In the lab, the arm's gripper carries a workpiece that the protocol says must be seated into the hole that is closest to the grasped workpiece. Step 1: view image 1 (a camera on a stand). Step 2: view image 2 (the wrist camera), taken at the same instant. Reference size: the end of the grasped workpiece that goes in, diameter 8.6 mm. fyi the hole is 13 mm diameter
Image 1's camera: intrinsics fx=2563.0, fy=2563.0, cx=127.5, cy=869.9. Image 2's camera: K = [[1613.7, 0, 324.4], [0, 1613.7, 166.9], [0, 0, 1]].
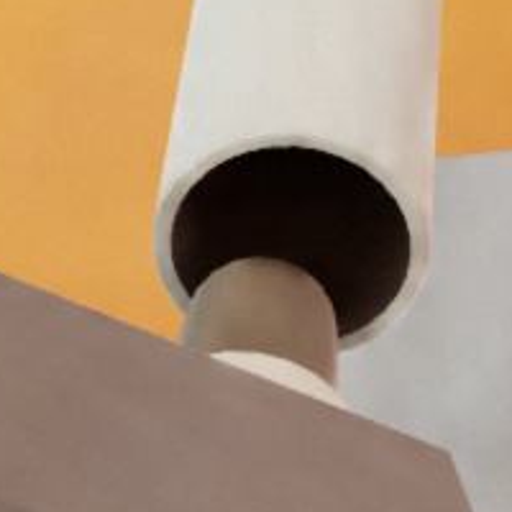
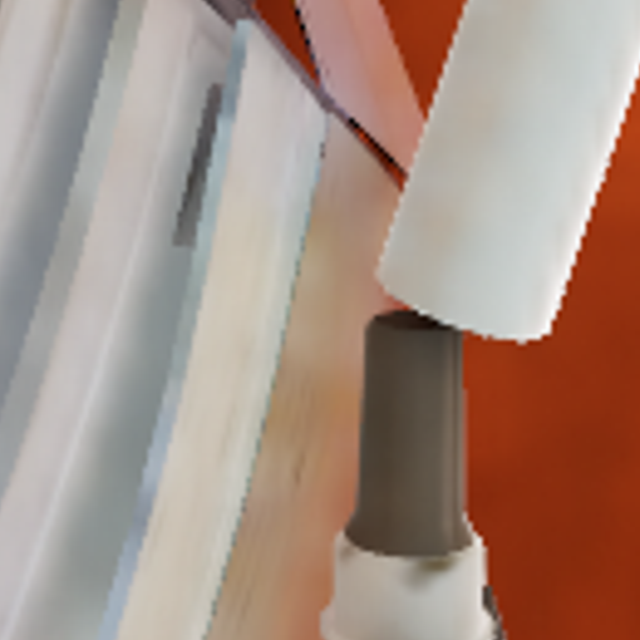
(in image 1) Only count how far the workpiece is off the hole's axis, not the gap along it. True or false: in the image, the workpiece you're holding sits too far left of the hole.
True

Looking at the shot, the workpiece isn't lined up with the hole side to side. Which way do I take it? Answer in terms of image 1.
Right

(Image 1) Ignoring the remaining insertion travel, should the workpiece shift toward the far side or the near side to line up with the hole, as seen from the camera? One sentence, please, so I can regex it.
It should shift toward the near side.

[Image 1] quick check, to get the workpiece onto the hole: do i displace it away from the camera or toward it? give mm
toward the camera, 3.2 mm

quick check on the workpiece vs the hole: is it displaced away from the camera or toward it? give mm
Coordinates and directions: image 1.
away from the camera, 3.2 mm

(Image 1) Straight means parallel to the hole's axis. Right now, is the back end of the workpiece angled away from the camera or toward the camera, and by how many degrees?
Toward the camera, 16 degrees

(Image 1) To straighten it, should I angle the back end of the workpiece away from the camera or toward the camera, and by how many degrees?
Away from the camera, 16 degrees

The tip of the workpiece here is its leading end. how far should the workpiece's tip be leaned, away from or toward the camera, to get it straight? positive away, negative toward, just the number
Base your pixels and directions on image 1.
-16°
